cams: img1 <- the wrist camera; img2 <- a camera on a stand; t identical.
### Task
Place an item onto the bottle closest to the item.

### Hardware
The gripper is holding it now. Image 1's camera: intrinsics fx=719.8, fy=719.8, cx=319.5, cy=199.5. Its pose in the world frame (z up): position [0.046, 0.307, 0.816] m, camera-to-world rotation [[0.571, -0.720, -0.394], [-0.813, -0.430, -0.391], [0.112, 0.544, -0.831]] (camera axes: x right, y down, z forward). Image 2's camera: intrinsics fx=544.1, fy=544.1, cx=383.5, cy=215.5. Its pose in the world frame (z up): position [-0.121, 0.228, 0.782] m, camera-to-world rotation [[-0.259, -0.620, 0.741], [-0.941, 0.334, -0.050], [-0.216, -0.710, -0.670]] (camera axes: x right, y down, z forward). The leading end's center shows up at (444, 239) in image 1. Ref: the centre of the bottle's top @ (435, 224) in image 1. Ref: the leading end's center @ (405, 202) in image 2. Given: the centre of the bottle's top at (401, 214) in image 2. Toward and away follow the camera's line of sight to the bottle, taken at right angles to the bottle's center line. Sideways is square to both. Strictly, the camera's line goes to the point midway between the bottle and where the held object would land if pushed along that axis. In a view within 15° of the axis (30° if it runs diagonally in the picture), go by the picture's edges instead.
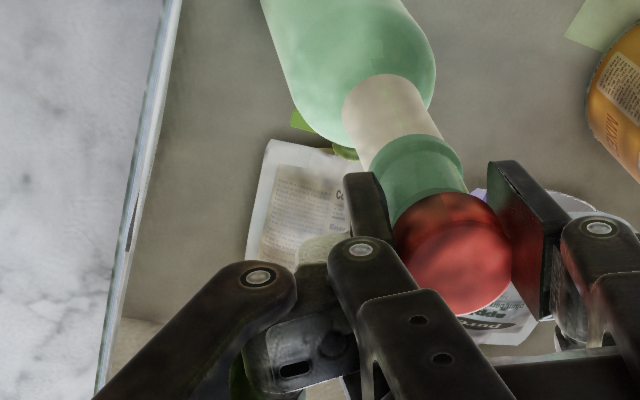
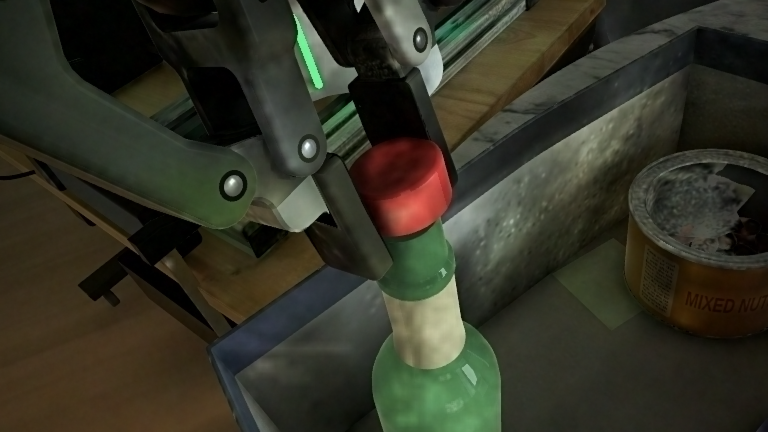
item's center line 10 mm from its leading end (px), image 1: (455, 263)
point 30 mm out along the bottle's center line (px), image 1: (471, 309)
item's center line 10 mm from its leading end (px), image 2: (395, 174)
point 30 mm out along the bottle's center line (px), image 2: (376, 125)
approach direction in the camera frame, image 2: [0.22, 0.71, 0.67]
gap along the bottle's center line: 4 mm
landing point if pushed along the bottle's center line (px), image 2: (408, 213)
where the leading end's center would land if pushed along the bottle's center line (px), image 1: (440, 229)
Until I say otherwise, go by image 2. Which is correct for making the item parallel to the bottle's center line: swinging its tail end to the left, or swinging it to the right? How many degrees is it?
4 degrees right
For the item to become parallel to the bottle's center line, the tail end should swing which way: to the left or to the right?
right
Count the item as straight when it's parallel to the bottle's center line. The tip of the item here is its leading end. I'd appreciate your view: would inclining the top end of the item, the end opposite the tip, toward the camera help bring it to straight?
Yes
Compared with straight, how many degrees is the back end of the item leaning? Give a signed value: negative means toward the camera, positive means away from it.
+3°
